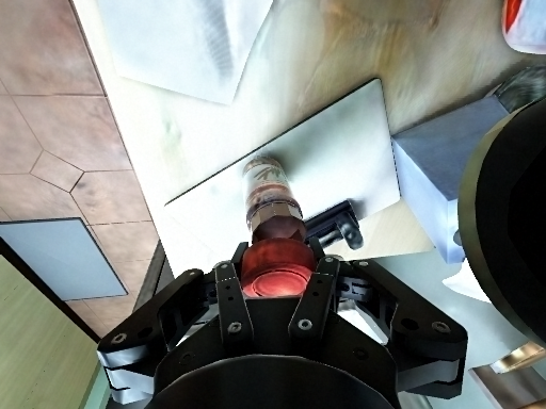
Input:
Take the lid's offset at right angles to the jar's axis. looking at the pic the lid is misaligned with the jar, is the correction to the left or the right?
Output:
to the right
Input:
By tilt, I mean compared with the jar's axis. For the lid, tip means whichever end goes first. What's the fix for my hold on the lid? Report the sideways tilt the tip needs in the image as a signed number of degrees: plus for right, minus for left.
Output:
-10°
